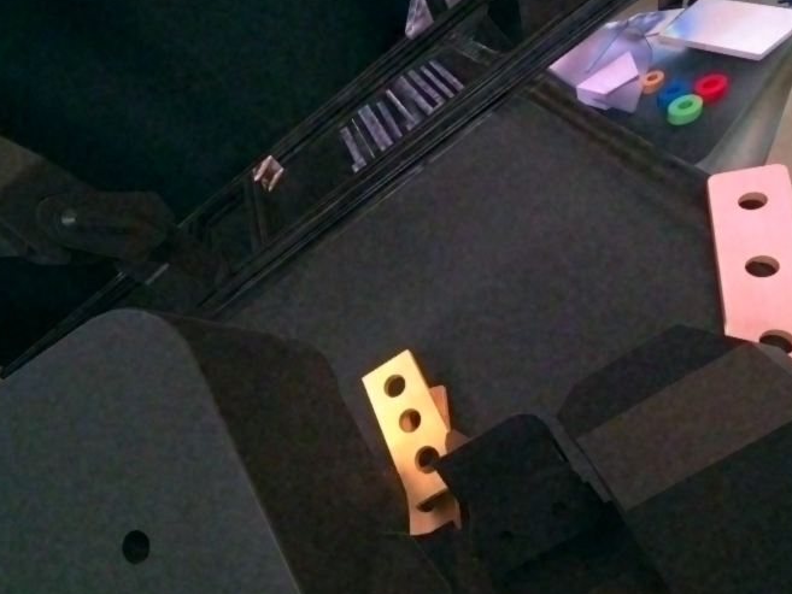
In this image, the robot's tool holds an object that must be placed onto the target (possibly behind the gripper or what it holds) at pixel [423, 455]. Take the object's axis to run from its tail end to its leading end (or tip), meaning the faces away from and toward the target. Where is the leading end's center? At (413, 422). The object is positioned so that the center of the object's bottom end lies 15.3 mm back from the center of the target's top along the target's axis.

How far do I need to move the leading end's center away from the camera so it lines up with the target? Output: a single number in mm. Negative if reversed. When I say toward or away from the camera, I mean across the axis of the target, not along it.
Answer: -4

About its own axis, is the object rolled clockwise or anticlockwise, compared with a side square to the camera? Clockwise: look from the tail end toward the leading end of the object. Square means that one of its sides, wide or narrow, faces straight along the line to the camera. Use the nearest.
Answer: Clockwise

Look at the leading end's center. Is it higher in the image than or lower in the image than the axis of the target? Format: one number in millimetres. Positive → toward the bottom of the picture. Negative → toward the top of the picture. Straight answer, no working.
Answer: -12

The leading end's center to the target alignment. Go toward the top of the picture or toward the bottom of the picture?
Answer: Down

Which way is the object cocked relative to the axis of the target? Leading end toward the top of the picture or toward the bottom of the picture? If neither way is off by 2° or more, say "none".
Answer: none

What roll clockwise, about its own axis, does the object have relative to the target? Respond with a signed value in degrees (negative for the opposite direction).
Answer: -19

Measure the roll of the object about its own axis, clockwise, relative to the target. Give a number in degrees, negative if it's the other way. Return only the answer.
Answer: -19

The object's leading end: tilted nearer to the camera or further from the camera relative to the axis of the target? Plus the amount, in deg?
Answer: 6° further

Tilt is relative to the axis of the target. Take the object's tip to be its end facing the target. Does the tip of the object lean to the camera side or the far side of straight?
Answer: It leans to the far side, by 6°.
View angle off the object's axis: 27°
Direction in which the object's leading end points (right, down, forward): [0.35, 0.41, 0.84]
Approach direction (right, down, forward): [0.44, 0.44, 0.79]
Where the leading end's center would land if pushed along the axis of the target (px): (427, 430)
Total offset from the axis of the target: 13 mm
